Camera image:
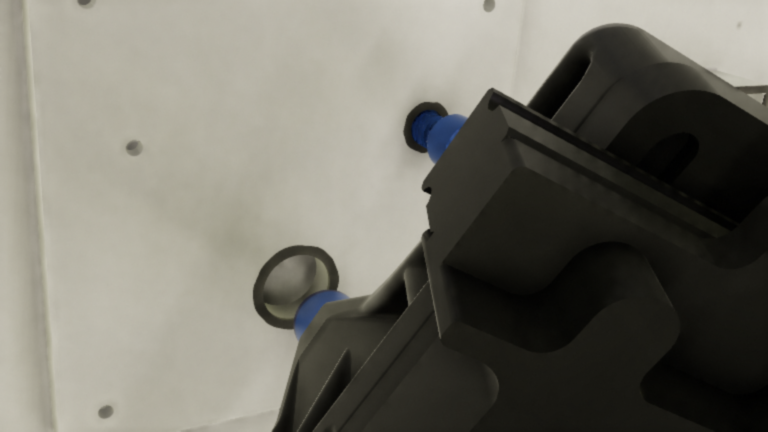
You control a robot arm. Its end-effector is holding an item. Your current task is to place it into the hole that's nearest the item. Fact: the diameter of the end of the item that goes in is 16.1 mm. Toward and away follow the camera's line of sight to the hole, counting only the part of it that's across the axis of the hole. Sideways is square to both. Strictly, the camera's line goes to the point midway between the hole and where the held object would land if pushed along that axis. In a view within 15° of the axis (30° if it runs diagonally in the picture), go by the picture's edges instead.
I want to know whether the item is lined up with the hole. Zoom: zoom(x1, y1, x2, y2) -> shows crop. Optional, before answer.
zoom(230, 230, 400, 400)
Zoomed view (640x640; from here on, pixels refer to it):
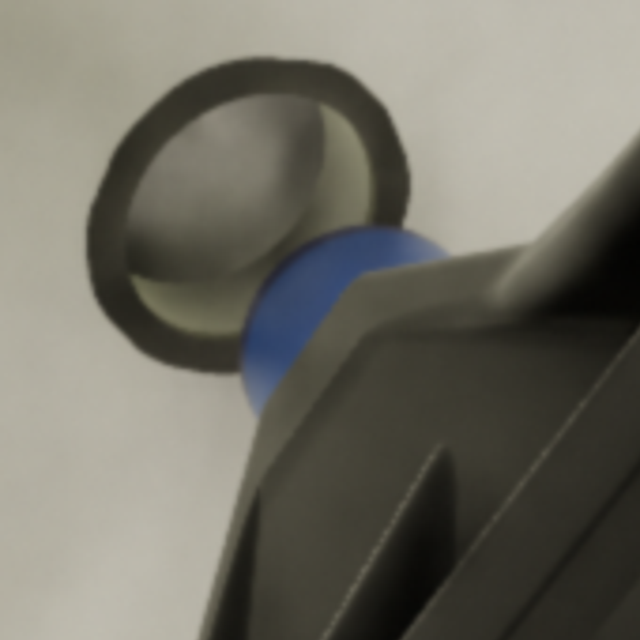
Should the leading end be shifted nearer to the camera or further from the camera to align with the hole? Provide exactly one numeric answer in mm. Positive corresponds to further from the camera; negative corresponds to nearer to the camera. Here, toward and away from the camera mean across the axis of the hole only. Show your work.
Leading end at (362, 346), hole at (252, 218)
Gap along the axis ≈ 5.7 mm
Pushed straight in, it lands at (326, 306)
Its miss has a component of 114.7 px further from the camera
Scale that way ≈ 12.64 px/mm
Offset = 114.7 / 12.64 = 9.1 mm
Final answer: -9.1
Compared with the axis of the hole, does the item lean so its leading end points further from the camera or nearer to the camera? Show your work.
Leading end at (362, 346)
10 mm back along its center line: (401, 390)
If it were straight, that would be at (430, 422)
The difference has a component of 38.5 px nearer to the camera
At about 12.78 px/mm, that's 38.5 / 12.78 = 3.0 mm
Its tail end leans asin(3.0 / 10) = 17° that way, so its leading end points further from the camera
Final answer: Further
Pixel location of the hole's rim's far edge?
(326, 299)
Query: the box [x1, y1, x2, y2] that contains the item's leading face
[237, 223, 484, 469]
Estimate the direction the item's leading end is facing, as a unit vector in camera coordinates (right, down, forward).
[-0.30, -0.14, 0.94]
